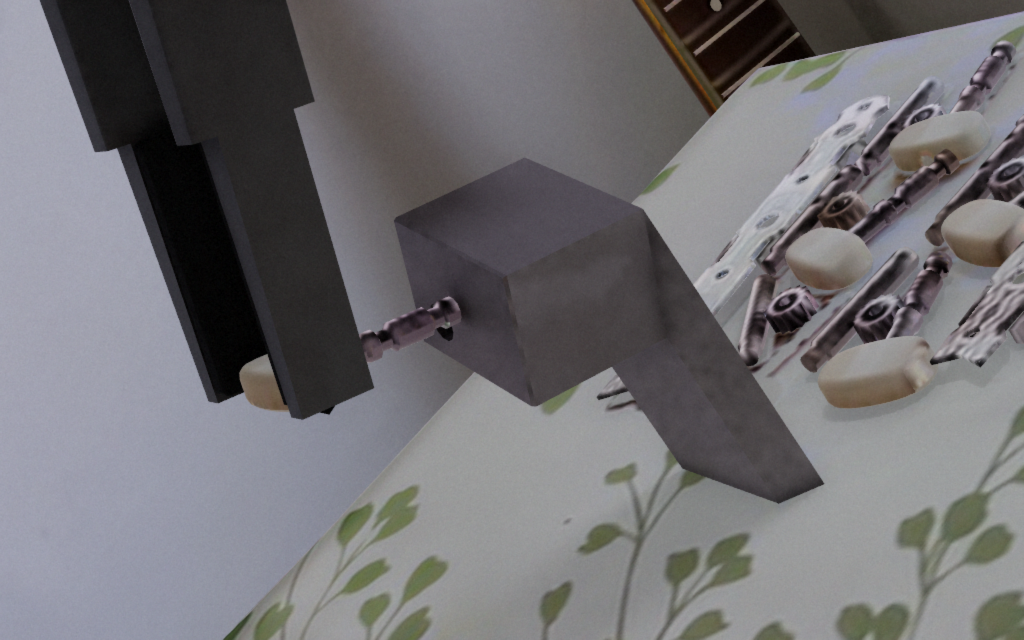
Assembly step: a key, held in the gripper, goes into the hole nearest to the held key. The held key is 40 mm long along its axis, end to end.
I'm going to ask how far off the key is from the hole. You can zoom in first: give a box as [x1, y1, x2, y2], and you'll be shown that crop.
[320, 210, 510, 400]
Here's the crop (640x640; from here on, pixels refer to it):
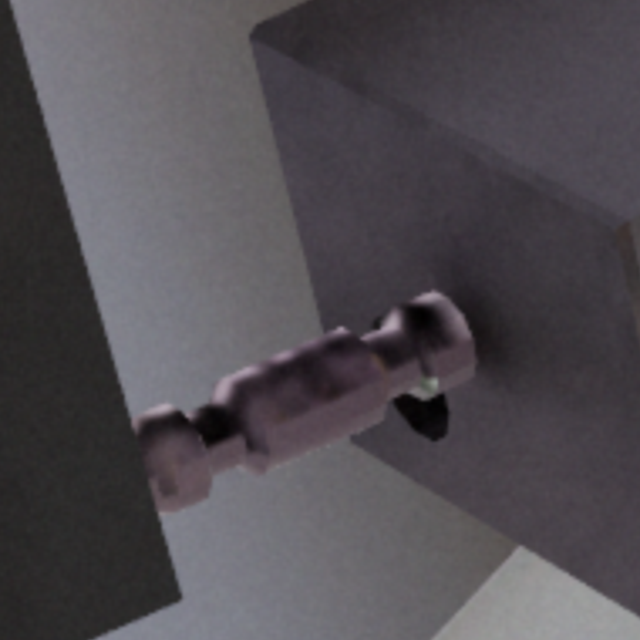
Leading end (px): [449, 336]
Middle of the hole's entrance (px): [409, 377]
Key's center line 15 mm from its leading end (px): [204, 443]

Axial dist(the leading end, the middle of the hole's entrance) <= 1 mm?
Yes
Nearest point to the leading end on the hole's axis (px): [400, 382]
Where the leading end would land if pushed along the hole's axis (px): [458, 331]

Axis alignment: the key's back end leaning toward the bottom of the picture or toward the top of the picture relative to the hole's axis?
Up

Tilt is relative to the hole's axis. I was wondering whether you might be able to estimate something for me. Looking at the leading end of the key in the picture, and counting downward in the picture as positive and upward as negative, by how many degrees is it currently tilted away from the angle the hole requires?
+2.3°

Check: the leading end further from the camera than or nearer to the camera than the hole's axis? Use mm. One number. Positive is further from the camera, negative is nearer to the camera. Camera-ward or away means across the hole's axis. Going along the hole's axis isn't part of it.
-8.6

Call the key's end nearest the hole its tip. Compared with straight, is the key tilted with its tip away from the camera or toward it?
It's tilted with its tip away from the camera.

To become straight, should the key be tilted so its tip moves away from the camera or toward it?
It should be tilted so its tip moves toward the camera.
